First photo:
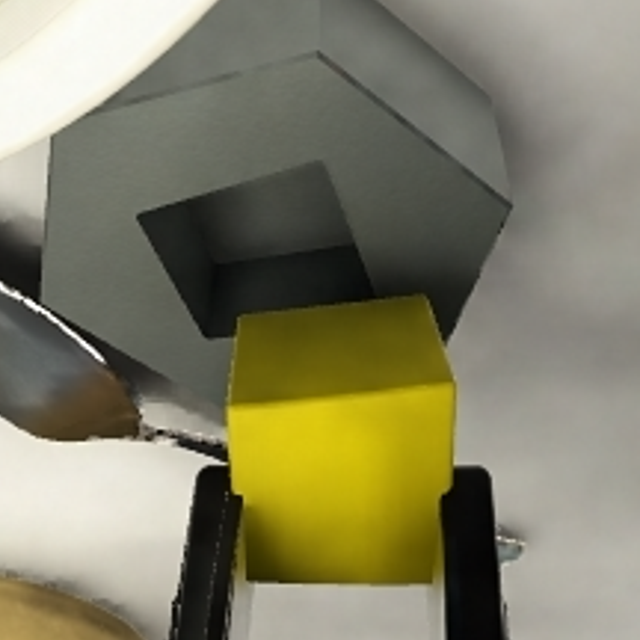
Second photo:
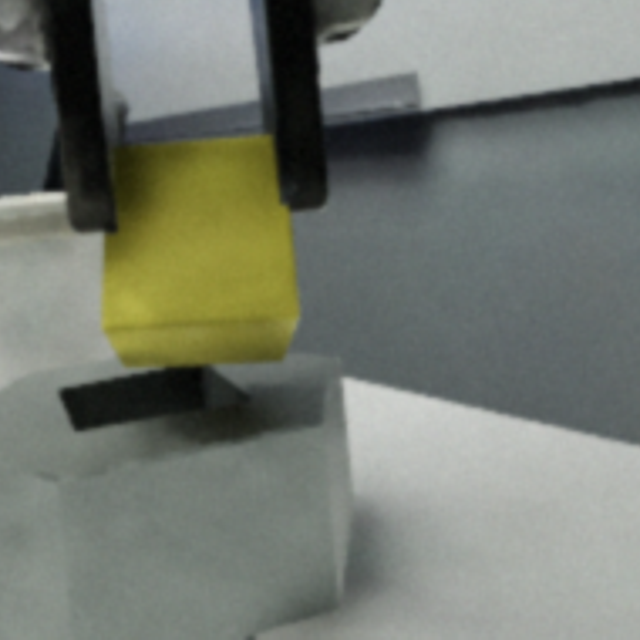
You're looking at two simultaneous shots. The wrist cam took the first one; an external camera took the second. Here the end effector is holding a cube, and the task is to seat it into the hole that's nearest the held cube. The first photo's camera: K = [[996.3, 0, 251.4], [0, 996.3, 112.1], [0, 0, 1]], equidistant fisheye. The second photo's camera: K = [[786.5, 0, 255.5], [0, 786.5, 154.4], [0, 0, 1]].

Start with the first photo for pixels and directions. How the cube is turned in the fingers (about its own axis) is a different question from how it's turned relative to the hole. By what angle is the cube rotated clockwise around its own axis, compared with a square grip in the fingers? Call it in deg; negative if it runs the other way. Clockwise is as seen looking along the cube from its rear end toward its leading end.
-1.1

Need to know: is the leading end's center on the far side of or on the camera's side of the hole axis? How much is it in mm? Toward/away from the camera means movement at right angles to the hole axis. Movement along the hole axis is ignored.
Far side, 16 mm

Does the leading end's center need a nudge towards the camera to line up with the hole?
Yes

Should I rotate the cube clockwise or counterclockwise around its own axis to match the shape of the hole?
Counterclockwise

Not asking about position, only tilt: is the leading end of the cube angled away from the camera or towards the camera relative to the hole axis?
Away

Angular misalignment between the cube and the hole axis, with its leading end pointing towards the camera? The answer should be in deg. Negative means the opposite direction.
-24.5
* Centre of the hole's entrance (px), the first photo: (261, 262)
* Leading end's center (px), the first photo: (334, 392)
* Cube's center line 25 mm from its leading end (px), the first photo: (341, 481)
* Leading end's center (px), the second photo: (203, 347)
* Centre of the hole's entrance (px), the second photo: (148, 392)
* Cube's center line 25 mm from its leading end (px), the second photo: (197, 198)
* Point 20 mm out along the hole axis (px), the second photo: (137, 278)
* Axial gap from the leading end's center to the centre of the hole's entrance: 10 mm
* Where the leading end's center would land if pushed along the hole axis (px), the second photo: (209, 415)
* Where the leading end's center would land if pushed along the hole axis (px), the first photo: (334, 339)

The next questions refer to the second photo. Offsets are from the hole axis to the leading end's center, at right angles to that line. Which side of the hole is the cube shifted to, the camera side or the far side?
The camera side, 18 mm.

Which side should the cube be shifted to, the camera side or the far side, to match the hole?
The far side, 18 mm.
